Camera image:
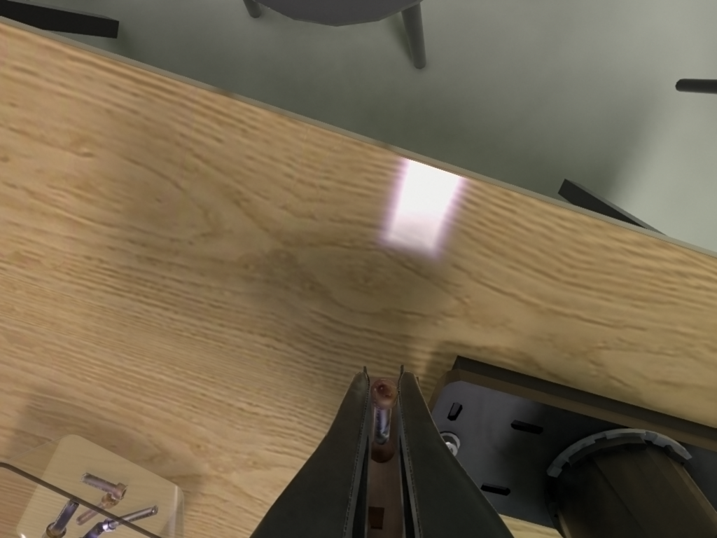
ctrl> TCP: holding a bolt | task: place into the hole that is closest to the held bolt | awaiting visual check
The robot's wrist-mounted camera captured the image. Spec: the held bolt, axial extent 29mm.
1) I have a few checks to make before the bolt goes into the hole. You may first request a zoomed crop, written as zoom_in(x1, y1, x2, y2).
zoom_in(340, 370, 440, 470)
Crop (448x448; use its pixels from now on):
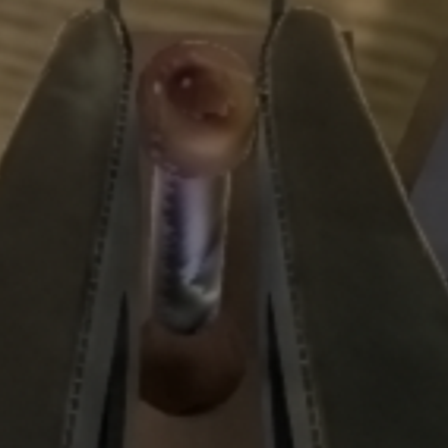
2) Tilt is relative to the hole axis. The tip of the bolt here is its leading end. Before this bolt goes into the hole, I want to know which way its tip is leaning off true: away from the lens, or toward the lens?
Away from the lens
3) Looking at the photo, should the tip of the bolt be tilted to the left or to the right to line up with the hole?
To the right.
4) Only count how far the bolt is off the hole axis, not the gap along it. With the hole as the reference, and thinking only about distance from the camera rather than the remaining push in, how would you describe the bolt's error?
Further from the camera than the target
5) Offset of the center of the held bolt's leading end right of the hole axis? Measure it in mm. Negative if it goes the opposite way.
0.8
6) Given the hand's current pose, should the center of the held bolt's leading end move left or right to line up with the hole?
left
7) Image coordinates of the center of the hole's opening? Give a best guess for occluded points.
(185, 359)
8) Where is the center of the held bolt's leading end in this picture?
(183, 307)
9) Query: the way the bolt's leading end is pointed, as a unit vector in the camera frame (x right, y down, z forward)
[0.00, 0.76, 0.64]
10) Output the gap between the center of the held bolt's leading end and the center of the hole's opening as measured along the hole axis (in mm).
2.3 mm
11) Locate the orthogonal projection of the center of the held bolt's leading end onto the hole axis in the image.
(182, 343)
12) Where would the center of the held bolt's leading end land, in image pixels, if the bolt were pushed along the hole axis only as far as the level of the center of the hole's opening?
(187, 323)
